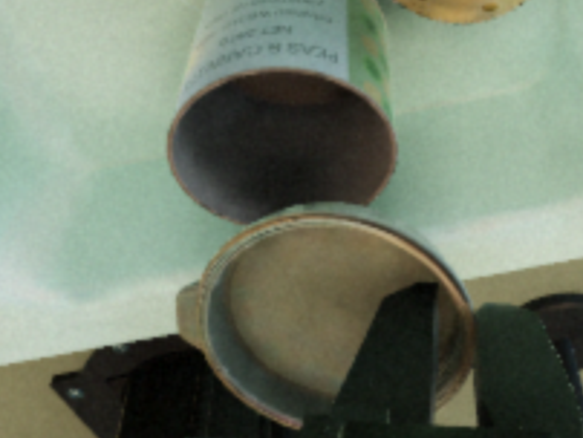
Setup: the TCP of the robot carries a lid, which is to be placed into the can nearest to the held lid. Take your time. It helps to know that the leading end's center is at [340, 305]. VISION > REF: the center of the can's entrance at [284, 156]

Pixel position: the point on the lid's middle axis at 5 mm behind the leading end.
[336, 320]
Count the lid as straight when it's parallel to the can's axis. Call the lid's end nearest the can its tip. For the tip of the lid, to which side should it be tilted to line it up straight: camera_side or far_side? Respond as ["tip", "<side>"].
["tip", "camera_side"]
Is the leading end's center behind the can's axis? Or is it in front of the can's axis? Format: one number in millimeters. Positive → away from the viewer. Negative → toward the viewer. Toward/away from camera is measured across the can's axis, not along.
7.9
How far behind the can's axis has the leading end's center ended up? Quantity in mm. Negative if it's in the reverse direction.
7.9
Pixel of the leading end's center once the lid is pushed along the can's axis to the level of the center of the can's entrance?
[339, 177]
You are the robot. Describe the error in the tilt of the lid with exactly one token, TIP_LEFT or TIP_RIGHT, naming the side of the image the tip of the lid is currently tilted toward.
TIP_RIGHT
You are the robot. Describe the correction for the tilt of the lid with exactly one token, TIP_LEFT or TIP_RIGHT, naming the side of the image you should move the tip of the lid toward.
TIP_LEFT
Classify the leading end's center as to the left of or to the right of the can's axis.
Right
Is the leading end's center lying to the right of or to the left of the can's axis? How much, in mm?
Right, 15.5 mm
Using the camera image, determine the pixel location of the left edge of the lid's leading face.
[220, 290]
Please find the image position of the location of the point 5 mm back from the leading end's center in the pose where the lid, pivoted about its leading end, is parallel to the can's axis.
[340, 324]
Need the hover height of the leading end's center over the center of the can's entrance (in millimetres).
40.9 mm
